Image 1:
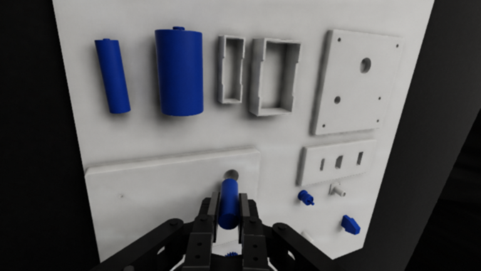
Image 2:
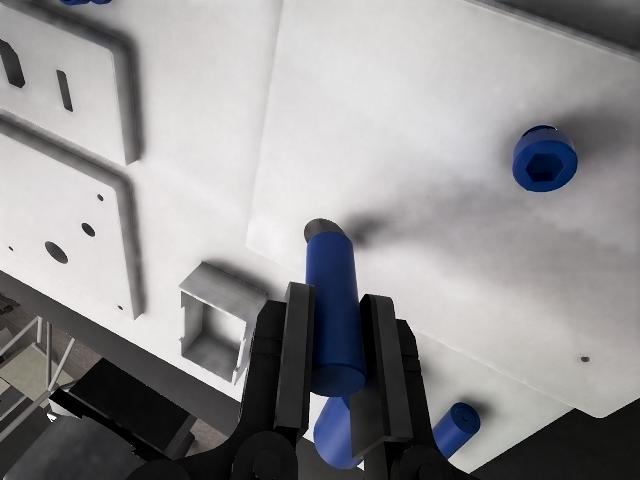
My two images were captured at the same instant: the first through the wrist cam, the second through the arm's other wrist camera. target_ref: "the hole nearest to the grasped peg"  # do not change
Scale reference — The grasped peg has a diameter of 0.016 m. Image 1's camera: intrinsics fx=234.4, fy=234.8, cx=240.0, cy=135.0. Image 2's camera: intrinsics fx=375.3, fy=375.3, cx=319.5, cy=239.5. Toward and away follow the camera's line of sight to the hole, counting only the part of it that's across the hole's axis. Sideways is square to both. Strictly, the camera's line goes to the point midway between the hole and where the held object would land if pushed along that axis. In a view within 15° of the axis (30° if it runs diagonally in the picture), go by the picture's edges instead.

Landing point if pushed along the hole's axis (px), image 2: [337, 235]

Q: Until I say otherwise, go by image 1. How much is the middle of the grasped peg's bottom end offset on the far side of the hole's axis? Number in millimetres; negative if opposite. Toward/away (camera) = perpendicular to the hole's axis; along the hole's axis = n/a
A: +0.9
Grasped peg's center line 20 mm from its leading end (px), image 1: [229, 198]
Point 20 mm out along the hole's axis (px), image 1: [238, 187]
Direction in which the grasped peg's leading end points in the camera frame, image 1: [-0.03, -0.36, 0.93]
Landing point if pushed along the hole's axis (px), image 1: [226, 181]

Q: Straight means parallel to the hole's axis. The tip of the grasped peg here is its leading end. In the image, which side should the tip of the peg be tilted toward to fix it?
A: Left

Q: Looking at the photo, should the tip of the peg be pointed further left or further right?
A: It should be pointed further left.

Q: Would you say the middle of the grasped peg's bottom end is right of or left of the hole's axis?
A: Left

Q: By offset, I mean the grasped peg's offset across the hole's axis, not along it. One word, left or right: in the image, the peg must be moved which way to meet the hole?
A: right
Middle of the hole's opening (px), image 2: [325, 238]
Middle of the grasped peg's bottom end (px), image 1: [229, 185]
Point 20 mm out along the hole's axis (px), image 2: [303, 272]
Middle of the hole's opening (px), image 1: [230, 177]
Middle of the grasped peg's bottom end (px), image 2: [329, 248]
